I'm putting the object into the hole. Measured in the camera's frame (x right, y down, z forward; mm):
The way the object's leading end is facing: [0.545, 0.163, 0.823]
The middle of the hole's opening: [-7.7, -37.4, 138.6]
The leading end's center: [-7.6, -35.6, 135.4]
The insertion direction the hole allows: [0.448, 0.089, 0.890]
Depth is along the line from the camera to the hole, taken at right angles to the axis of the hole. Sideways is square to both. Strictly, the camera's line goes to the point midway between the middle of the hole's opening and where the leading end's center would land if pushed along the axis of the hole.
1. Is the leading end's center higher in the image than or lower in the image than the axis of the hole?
Lower
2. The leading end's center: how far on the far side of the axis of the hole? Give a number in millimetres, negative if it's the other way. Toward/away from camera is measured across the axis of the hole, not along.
-2
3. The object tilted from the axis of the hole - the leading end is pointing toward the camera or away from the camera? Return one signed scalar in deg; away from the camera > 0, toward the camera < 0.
-8
